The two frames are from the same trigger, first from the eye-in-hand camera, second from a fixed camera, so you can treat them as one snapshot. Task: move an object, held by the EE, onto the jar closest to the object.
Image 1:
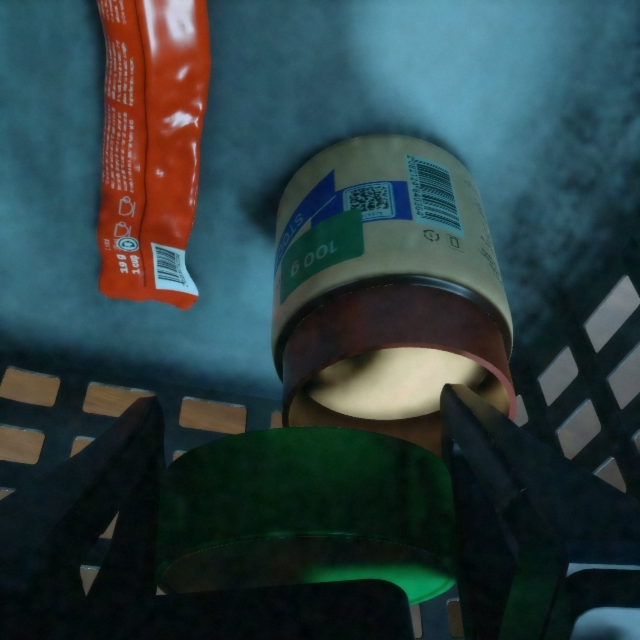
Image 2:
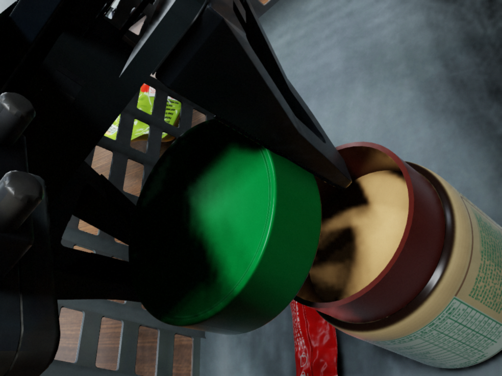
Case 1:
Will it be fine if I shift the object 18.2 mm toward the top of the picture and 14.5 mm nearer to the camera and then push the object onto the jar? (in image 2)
Not yet. Swing the object's tail end 4.0 degrees toward the top of the picture and 7.9 degrees further from the camera, pivoting on its leading end. Then make that move, and slide it straight on.
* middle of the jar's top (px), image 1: (398, 420)
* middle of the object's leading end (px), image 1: (306, 489)
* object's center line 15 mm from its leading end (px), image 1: (307, 555)
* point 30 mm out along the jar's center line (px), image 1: (409, 529)
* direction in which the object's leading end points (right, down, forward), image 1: [-0.02, -0.82, 0.57]
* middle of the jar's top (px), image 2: (333, 220)
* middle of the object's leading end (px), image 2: (239, 232)
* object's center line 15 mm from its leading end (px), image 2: (206, 221)
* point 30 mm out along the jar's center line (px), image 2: (271, 184)
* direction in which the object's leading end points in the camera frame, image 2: [0.67, 0.30, 0.68]
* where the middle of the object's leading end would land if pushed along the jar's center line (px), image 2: (283, 253)
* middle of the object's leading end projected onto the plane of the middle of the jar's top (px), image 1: (307, 413)

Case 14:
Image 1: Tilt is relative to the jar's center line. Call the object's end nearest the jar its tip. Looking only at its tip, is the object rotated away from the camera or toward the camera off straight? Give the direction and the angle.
Toward the camera, 8.8°

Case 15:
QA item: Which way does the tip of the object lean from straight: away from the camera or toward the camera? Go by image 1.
The tip leans 8.8° toward the camera.
